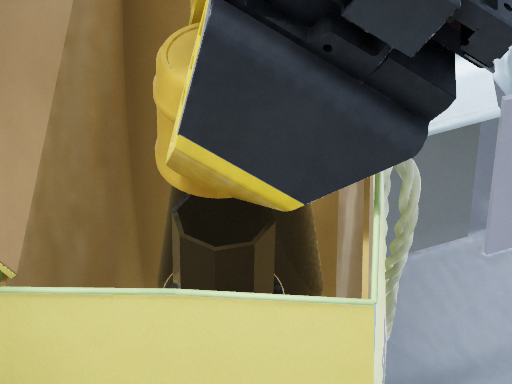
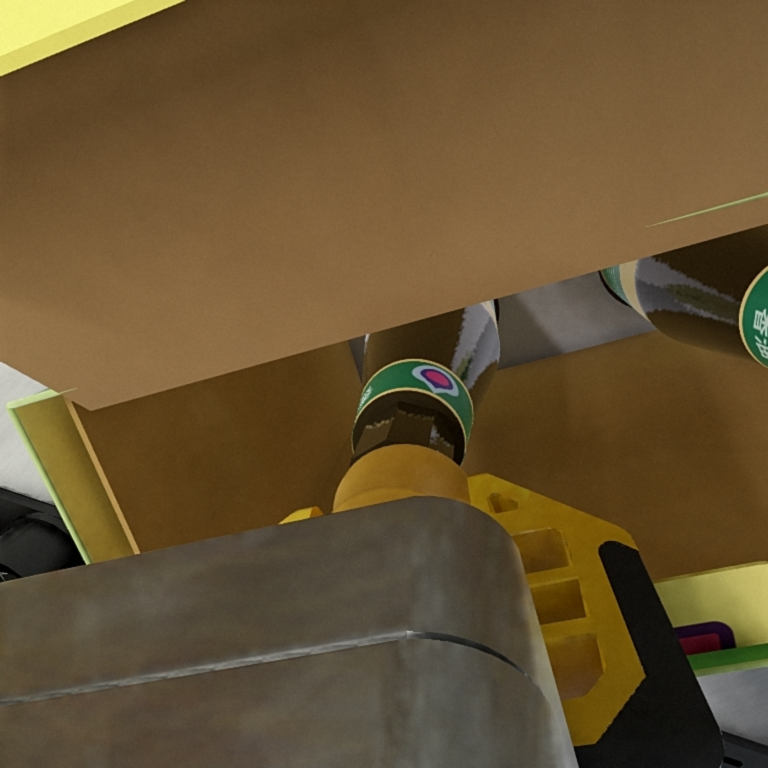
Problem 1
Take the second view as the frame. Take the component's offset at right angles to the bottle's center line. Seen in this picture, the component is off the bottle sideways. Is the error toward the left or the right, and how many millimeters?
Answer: Toward the right, 3.7 mm
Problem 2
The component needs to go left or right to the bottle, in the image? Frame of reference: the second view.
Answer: Left
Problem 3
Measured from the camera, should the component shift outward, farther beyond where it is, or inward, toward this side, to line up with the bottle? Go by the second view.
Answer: Outward
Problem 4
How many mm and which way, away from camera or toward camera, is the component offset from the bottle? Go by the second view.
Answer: 3.7 mm toward the camera.
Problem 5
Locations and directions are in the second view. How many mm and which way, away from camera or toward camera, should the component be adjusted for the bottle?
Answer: 3.7 mm away from the camera.
